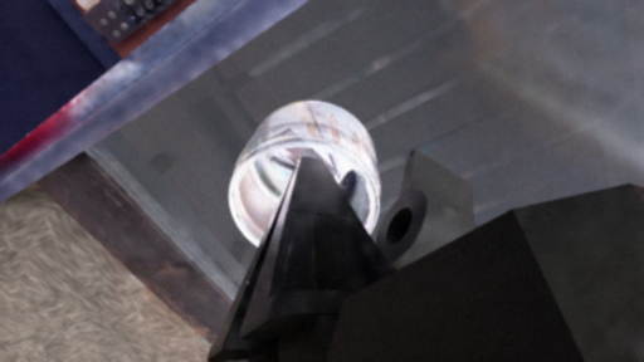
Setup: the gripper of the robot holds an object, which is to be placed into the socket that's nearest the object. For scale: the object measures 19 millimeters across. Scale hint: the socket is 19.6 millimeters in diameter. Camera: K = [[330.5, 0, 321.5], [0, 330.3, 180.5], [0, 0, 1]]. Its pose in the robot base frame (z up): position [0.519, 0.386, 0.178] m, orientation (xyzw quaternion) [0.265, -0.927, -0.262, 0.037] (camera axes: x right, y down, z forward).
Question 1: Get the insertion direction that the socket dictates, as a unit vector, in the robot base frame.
[-1.00, 0.00, 0.00]
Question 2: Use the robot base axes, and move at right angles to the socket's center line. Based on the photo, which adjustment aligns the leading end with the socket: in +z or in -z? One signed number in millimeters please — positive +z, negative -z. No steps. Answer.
-6.1
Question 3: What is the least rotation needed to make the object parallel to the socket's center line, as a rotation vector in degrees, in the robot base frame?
[0, 7, -3]
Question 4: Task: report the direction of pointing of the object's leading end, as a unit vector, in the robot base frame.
[-0.99, -0.05, -0.12]
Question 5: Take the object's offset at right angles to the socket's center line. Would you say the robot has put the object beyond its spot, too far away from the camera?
No
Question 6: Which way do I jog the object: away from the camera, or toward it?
away
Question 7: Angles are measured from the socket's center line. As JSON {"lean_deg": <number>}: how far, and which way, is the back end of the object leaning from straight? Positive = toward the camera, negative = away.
{"lean_deg": 5}
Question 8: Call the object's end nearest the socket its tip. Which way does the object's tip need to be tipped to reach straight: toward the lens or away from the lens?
Toward the lens, by 5°.
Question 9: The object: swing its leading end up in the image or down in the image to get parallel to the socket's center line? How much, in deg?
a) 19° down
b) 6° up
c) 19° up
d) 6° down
d
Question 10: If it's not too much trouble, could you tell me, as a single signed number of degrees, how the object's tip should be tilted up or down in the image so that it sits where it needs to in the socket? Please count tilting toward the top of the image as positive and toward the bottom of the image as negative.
-6°
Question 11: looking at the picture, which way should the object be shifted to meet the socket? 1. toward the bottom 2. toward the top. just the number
1
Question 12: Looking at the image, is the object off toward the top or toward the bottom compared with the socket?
It's off toward the top of the image.
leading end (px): (354, 193)
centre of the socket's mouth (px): (398, 225)
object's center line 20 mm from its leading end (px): (314, 176)
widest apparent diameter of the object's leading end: 43 px
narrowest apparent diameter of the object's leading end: 17 px
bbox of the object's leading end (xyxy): [343, 173, 366, 213]
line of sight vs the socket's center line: 63°
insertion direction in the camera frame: [0.86, 0.47, 0.21]
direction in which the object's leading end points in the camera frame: [0.88, 0.37, 0.29]
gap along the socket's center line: 30.2 mm
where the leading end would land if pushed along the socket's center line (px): (410, 223)
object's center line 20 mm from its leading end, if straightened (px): (315, 171)
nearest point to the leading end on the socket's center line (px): (346, 196)
